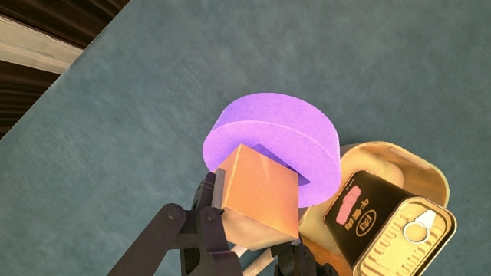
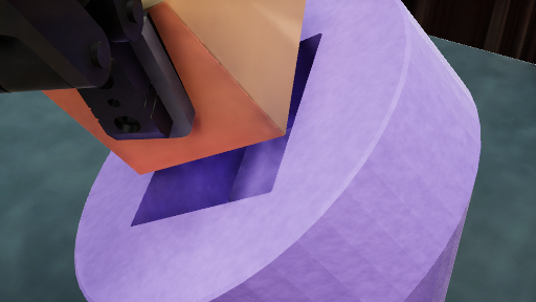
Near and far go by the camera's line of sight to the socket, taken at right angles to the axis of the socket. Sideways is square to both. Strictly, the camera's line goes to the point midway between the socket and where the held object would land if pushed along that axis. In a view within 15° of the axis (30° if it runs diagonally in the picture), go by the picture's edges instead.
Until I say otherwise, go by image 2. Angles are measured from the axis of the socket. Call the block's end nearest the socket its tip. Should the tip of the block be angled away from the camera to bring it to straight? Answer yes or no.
no
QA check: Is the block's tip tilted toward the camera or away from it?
The tip is tilted 8° away from the camera.
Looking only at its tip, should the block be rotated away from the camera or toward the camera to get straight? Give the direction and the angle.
Toward the camera, 8°
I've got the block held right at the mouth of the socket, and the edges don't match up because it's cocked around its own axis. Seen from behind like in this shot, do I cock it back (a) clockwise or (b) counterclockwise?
a
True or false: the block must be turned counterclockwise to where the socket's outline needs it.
False
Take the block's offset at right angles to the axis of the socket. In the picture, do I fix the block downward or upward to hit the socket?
Fix it downward in the picture.
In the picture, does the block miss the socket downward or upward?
It misses upward in the picture.
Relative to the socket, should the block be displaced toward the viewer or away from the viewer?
Toward the viewer
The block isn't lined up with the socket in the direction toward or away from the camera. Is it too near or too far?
Too far
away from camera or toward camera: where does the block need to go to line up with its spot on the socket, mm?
toward camera, 7.8 mm
